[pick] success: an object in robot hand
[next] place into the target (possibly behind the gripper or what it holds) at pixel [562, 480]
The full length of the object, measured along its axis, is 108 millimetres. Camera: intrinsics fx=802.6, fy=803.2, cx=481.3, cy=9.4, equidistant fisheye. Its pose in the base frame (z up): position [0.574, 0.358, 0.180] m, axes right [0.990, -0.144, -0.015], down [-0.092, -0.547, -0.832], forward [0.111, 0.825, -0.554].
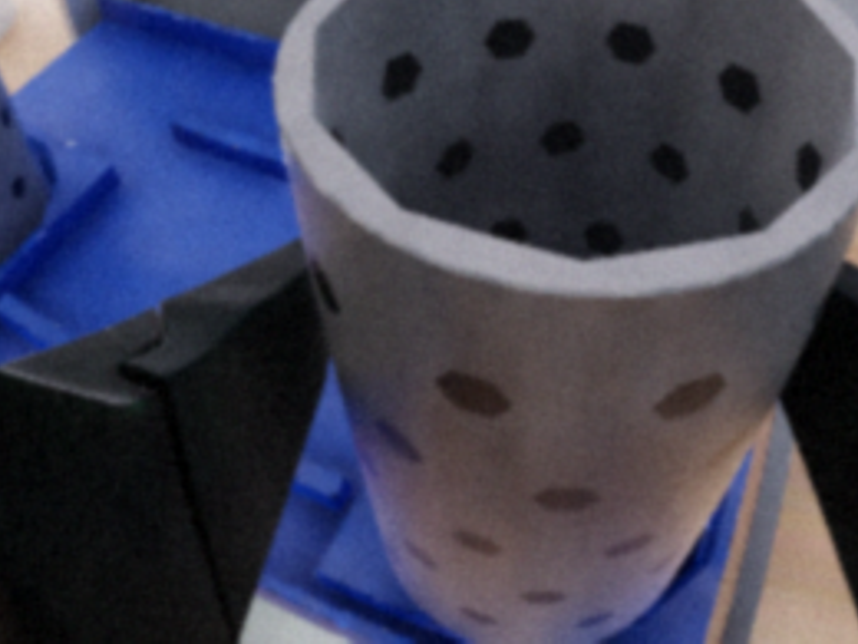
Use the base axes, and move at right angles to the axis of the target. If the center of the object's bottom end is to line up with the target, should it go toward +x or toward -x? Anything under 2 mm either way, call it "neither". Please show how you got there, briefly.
Move to the right ≈ 4.2 mm, along [0.95, -0.31, 0.00]
Move further from the camera ≈ 8.7 mm, along [0.31, 0.95, 0.00]
x: 4.2 × 0.95 + 8.7 × 0.31 = 6.7 mm
Answer: +x
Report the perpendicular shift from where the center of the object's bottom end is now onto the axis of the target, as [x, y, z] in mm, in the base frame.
[6.7, 6.9, 0.0]
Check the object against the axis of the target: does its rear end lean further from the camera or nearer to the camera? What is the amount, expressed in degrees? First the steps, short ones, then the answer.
Lower end at (535, 512)
50 mm back along its center line: (552, 382)
If it were straight, that would be at (548, 391)
The difference has a component of 9.8 px further from the camera
At about 5.99 px/mm, that's 9.8 / 5.99 = 1.6 mm
Its rear end leans asin(1.6 / 50) = 2° that way, so its lower end points nearer to the camera
Answer: Further, 2 degrees
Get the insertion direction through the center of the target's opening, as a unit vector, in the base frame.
[0.00, 0.00, -1.00]
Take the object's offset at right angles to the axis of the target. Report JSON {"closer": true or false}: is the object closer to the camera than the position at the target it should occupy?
{"closer": true}
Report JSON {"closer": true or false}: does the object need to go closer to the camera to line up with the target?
{"closer": false}
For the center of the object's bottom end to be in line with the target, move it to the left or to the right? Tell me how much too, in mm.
Right, 4.2 mm
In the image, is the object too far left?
Yes
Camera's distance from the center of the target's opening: 16.8 cm
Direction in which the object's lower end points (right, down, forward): [0.00, 0.85, 0.53]
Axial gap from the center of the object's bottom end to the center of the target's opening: 2.6 mm
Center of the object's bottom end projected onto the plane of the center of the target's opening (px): (534, 516)
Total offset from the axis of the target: 9.7 mm
